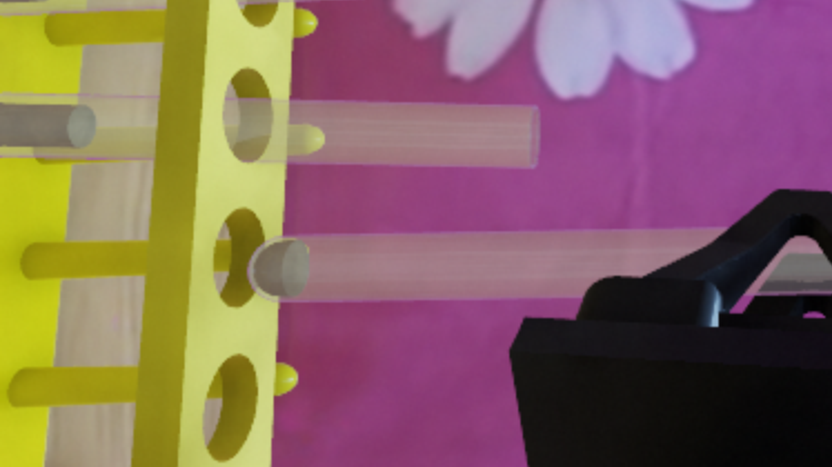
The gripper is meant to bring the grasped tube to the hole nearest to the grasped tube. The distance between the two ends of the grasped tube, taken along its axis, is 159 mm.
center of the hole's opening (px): (240, 257)
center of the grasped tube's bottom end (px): (252, 269)

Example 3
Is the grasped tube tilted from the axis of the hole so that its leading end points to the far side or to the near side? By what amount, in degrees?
2 deg to the far side

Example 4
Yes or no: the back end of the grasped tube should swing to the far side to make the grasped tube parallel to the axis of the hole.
yes
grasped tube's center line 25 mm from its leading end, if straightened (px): (363, 265)
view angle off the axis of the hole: 62 deg
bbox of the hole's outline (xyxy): [212, 207, 265, 307]
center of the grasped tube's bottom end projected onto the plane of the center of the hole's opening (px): (243, 269)

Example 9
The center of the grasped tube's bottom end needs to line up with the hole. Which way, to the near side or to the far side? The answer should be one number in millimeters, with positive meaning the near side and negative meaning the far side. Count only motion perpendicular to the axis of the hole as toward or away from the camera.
+1.6

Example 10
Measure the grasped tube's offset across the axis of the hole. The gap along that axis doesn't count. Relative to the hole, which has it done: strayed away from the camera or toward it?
away
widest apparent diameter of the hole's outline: 101 px
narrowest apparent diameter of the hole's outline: 52 px
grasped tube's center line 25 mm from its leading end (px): (361, 267)
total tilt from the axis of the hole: 2 deg
